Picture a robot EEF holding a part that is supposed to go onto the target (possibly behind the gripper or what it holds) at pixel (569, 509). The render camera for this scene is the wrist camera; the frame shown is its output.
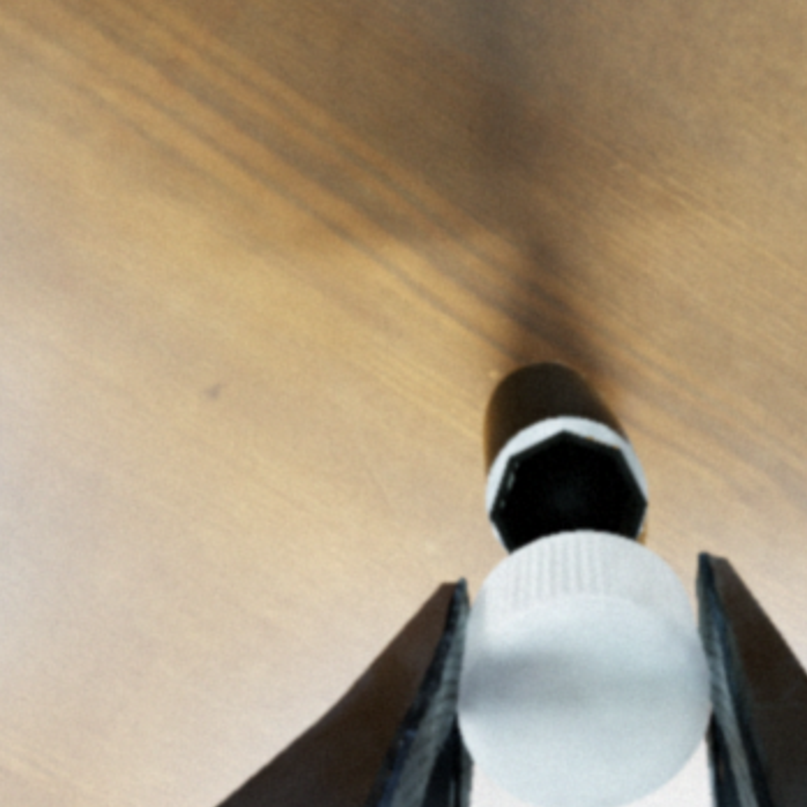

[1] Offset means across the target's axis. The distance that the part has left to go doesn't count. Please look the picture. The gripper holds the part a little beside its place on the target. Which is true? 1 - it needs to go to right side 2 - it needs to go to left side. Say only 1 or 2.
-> 2
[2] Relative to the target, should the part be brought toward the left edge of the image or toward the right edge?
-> It should be brought toward the left edge.
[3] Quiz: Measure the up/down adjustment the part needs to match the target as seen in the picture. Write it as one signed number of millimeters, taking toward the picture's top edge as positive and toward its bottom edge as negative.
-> +14 mm
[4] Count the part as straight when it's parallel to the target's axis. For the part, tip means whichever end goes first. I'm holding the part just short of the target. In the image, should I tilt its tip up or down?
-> Down
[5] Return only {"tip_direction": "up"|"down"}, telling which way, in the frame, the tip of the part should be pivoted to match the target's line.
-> {"tip_direction": "down"}
